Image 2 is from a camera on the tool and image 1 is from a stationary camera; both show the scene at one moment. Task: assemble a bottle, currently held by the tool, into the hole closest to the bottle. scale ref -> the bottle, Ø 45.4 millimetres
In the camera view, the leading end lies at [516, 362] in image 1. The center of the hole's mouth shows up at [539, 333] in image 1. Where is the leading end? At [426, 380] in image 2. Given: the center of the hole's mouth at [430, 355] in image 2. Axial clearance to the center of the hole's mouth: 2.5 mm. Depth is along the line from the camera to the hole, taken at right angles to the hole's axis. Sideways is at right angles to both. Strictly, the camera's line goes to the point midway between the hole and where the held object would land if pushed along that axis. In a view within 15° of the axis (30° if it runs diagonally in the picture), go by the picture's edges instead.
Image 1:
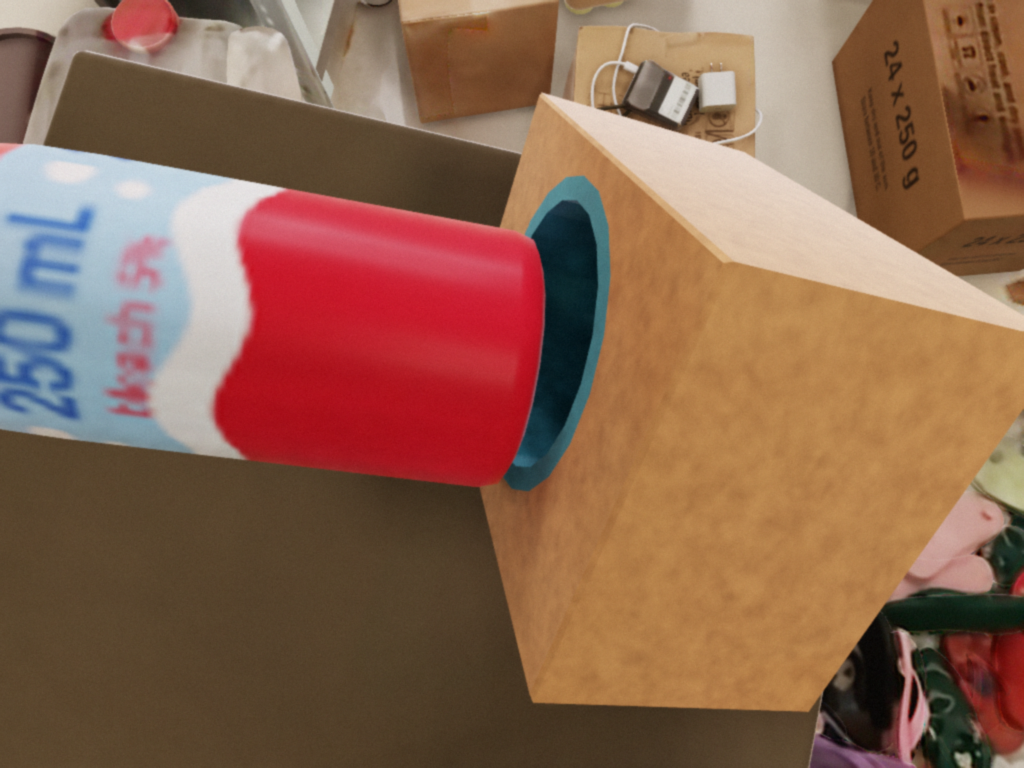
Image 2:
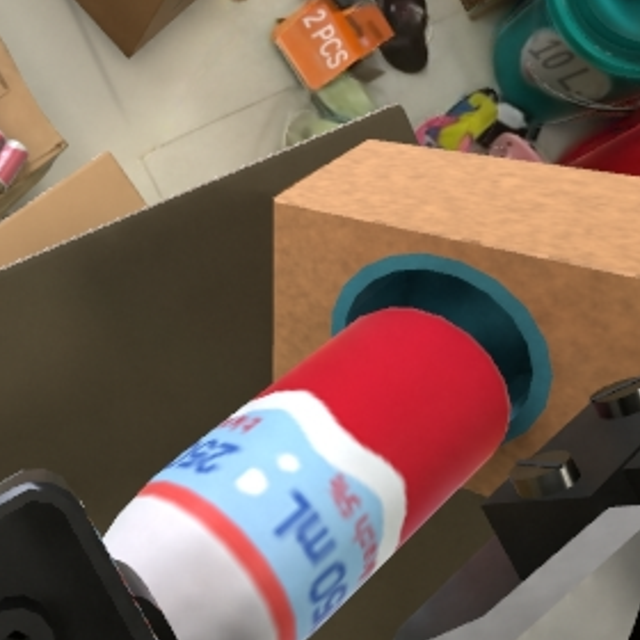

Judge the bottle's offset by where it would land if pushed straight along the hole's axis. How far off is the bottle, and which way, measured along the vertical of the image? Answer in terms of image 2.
3.7 mm toward the bottom
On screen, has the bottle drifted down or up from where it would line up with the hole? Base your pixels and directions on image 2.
Down
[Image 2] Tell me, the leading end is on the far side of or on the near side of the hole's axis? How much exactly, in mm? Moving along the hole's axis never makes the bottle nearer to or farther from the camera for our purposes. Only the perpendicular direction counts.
4.9 mm to the far side
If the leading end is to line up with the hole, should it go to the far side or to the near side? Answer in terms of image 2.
Near side
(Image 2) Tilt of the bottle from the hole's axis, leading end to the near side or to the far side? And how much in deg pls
6.4° to the near side
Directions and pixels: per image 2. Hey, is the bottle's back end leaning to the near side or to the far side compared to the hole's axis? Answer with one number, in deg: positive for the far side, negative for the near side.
6.4
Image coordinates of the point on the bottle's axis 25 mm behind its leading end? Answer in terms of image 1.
[376, 341]
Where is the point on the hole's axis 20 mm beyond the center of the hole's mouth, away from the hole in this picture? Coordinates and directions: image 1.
[429, 312]
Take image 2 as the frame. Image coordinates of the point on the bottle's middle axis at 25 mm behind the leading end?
[367, 432]
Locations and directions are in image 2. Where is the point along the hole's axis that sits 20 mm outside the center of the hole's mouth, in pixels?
[391, 393]
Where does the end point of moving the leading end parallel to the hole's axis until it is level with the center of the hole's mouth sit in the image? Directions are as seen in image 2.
[431, 376]
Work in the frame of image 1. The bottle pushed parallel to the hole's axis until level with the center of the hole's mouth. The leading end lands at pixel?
[529, 365]
